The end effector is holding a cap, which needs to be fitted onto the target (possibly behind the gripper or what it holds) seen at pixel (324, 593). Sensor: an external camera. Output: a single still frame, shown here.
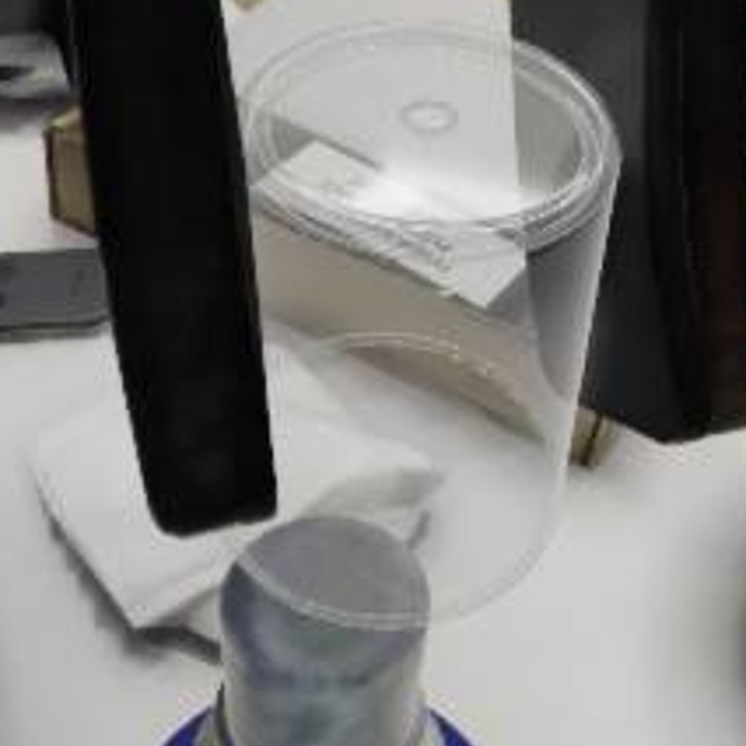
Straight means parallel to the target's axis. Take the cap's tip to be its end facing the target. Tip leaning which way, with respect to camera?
Away from the camera.
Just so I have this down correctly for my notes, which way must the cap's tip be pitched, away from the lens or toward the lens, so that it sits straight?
Toward
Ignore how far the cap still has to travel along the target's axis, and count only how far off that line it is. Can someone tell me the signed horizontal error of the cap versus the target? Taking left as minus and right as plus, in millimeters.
+4 mm
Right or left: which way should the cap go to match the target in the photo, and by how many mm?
Left, 4 mm
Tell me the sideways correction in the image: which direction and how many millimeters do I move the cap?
Left, 4 mm
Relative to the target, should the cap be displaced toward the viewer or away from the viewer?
Toward the viewer
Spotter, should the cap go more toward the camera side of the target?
Yes
